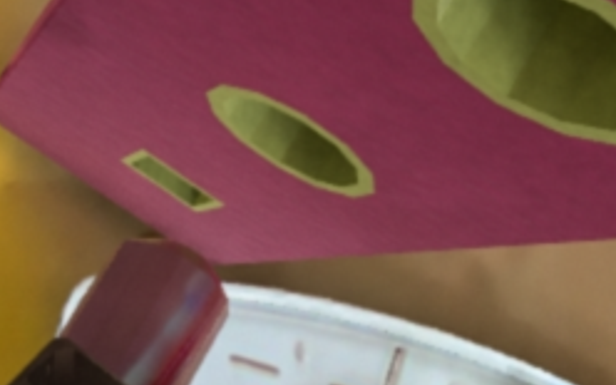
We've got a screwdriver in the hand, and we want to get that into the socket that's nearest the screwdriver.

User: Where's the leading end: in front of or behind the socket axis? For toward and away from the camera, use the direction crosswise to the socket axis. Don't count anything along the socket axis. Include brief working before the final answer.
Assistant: Leading end at (182, 262), socket at (290, 143)
Gap along the axis ≈ 27.2 mm
Pushed straight in, it lands at (270, 119)
Its miss has a component of 9.8 px toward the viewer
Scale that way ≈ 1.84 px/mm
Offset = 9.8 / 1.84 = 5.3 mm
Answer: In front
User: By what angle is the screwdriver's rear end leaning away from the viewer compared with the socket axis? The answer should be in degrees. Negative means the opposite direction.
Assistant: -16
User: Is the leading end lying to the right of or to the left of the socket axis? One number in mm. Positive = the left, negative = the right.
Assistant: +4.8
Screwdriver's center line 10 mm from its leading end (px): (152, 312)
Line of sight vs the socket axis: 73°
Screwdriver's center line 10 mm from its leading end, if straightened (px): (149, 315)
